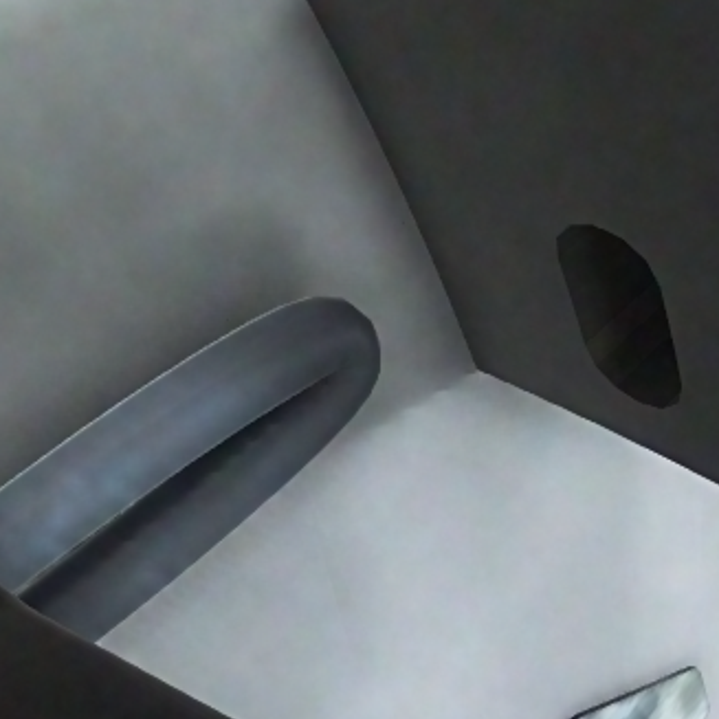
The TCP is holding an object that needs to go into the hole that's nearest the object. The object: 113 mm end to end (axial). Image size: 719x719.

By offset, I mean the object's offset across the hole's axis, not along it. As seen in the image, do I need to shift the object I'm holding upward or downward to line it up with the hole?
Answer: downward
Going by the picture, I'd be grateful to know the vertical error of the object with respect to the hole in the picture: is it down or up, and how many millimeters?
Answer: Up, 17.4 mm
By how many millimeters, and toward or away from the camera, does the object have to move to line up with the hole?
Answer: 8.3 mm toward the camera.
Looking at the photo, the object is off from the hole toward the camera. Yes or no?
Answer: No
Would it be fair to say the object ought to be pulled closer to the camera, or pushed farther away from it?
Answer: pulled
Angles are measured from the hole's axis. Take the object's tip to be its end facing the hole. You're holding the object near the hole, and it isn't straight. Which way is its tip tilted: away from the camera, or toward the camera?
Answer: away
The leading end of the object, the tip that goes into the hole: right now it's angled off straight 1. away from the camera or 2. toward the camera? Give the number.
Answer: 1
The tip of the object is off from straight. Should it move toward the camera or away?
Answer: toward
